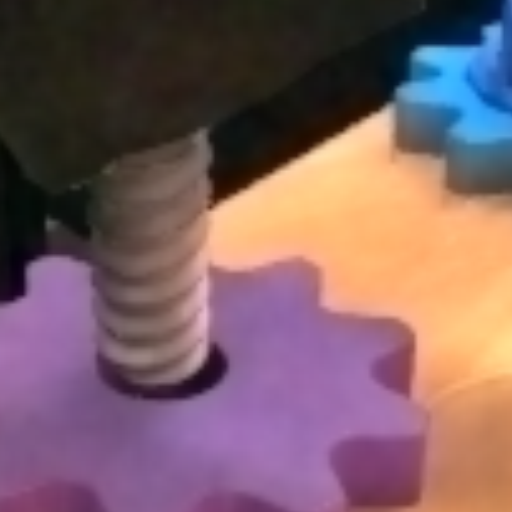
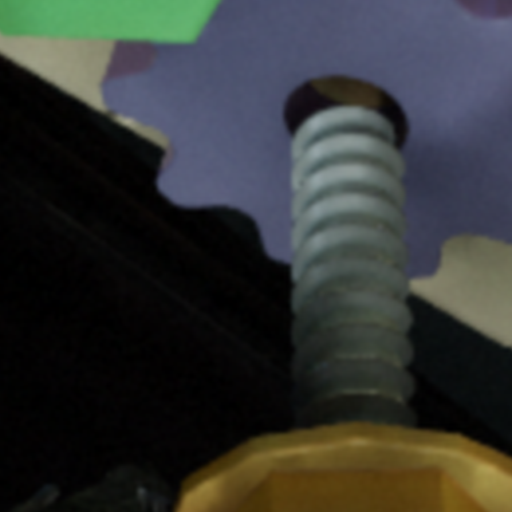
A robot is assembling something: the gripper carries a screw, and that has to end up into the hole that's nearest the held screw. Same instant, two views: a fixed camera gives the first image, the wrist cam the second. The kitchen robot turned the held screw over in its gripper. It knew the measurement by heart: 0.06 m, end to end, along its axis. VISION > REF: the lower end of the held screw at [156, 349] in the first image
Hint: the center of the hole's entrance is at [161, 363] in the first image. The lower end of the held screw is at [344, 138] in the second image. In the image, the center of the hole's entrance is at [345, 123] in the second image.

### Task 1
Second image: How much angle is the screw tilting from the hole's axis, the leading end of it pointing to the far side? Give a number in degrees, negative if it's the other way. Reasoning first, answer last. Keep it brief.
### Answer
If it were straight, the screw would be seen about 48° from end-on
It's seen about 46° from end-on
Its rear end leans 48 - 46 = 2° to the near side, so its leading end points to the far side
So: 2
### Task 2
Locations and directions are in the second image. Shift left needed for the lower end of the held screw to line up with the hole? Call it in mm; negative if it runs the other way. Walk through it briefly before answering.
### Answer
Leading end at [344, 138], hole at [345, 123]
Gap along the axis ≈ 1.8 mm
Pushed straight in, it lands at [347, 126]
Its miss has a component of 2.2 px right
Scale that way ≈ 9.4 px/mm
Offset = 2.2 / 9.4 = 0.2 mm
So: 0.2
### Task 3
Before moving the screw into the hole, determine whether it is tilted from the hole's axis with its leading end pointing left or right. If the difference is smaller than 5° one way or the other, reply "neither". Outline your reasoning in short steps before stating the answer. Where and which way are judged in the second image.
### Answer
Leading end at [344, 138]
30 mm back along its center line: [348, 369]
If it were straight, that would be at [290, 369]
The difference has a component of 56.8 px right
At about 10.44 px/mm, that's 56.8 / 10.44 = 5.4 mm
Its rear end leans asin(5.4 / 30) = 10° that way, so its leading end points left
So: Left
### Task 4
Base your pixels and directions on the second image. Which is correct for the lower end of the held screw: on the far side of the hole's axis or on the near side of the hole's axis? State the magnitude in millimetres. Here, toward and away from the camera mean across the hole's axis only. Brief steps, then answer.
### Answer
The second image: leading end at [344, 138], hole at [345, 123]
The first image: leading end at [156, 349], hole at [161, 363]
Let g be the gap along the axis, d the offset away from the second image's camera, and s the offset to the right in the second image
s ≈ 0.2 mm
In the second image it looks 1.6 mm out along the axis: 0.74 g + 0.67 d = 1.6
In the first image it looks -0.5 mm across the axis (right is positive): -0.97 d - 0.26 s = -0.5
Solving: g = 1.7 mm, d = 0.5 mm
So: 0.5 mm to the far side
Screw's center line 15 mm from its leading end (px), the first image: [154, 235]
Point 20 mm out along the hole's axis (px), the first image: [157, 189]
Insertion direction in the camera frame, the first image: [0.10, 0.88, 0.46]
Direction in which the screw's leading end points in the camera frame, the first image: [0.12, 0.77, 0.62]
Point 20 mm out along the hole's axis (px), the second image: [310, 270]
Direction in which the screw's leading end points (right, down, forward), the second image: [0.01, -0.84, 0.55]
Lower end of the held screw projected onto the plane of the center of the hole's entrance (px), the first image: [157, 363]
